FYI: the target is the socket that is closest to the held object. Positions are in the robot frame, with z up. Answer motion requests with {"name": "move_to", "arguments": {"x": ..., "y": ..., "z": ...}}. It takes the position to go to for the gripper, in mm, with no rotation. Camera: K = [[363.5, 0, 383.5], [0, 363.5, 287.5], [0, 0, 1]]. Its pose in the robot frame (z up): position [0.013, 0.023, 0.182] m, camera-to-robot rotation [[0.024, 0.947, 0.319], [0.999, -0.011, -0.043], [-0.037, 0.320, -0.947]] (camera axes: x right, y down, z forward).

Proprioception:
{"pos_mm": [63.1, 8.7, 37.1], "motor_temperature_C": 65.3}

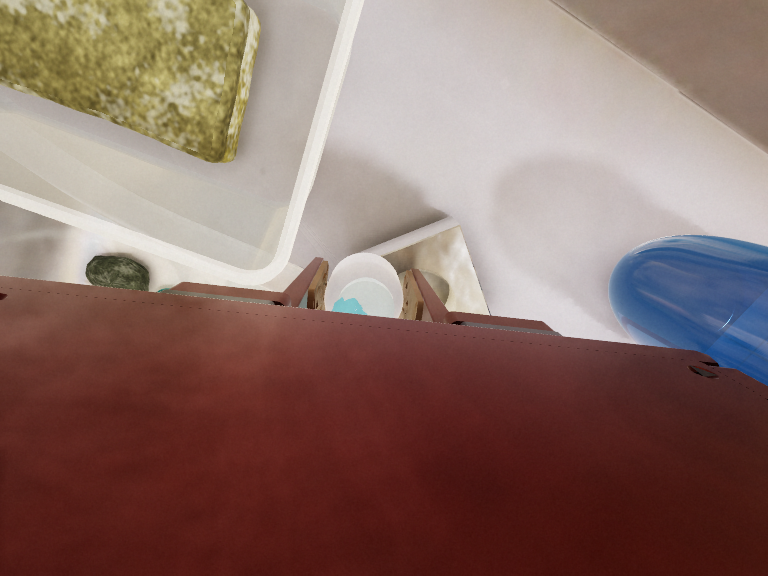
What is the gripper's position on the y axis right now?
8.7
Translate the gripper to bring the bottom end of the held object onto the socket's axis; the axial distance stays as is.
{"name": "move_to", "arguments": {"x": 73.5, "y": 32.1, "z": 37.1}}
